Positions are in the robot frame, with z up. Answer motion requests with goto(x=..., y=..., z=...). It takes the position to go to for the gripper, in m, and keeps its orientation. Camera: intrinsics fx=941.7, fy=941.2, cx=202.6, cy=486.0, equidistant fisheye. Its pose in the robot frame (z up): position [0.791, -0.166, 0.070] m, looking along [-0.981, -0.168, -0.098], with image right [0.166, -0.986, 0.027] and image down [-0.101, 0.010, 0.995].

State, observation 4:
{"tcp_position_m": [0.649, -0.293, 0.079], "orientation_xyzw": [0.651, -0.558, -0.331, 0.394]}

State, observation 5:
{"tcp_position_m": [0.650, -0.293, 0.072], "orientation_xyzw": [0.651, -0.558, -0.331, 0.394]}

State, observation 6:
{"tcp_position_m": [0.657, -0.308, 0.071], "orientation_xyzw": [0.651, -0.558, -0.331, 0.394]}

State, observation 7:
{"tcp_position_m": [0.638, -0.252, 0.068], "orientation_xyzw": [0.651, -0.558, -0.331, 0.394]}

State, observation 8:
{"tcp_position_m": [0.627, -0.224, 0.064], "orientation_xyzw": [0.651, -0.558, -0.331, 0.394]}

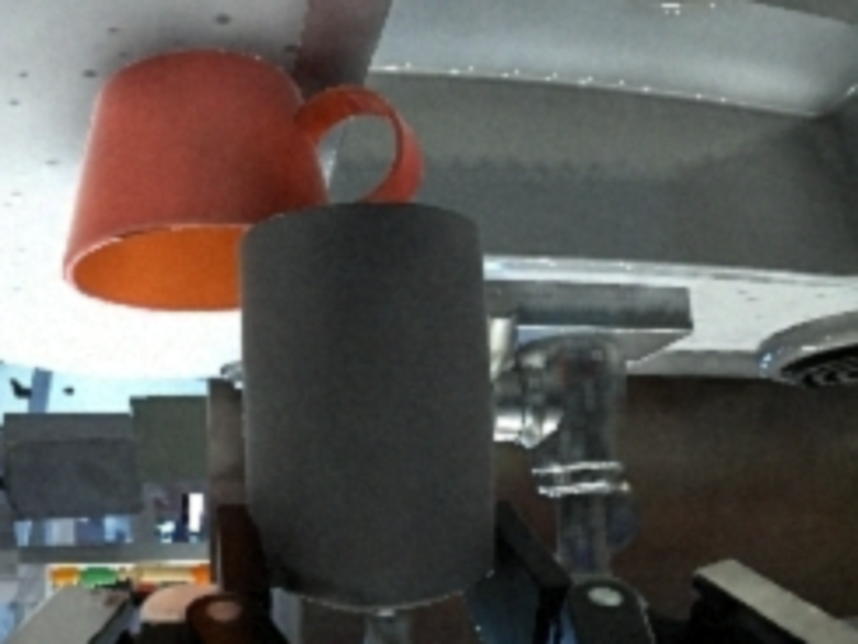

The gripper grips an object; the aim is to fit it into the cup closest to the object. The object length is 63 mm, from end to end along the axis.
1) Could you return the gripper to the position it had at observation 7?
goto(x=0.638, y=-0.252, z=0.068)
